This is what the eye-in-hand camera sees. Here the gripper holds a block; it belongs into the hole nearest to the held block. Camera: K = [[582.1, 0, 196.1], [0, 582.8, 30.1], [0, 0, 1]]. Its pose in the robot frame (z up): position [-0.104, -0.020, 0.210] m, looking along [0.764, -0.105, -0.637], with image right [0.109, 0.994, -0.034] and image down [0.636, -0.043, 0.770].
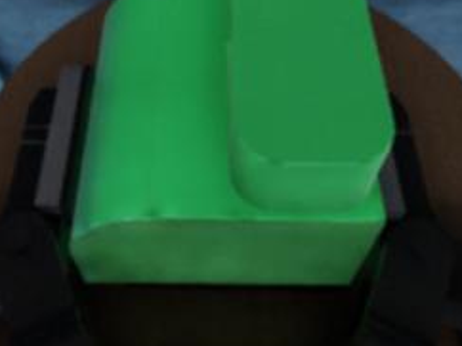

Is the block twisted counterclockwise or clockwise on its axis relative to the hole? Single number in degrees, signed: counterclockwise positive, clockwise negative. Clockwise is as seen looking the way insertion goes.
1
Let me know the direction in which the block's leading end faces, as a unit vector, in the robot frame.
[1.00, -0.09, 0.01]
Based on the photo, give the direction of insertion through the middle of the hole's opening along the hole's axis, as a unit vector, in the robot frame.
[1.00, -0.09, 0.00]
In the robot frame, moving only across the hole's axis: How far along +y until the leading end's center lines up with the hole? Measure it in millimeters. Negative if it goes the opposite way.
5.4
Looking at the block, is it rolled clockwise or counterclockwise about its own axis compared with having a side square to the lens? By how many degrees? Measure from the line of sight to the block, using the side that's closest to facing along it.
1 degree counterclockwise
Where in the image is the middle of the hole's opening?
[235, 167]
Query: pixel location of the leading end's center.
[215, 163]
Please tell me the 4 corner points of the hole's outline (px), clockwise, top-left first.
[132, 71], [338, 74], [372, 293], [105, 286]
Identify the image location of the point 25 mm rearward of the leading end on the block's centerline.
[216, 112]
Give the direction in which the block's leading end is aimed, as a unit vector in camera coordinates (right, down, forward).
[0.02, 0.65, 0.76]
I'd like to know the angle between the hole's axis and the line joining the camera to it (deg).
26
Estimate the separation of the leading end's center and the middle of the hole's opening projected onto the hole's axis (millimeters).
2.1
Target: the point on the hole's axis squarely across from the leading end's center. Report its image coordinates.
[236, 163]
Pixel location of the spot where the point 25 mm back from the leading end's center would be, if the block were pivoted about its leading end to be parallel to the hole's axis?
[216, 113]
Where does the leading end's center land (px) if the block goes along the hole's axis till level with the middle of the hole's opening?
[215, 167]
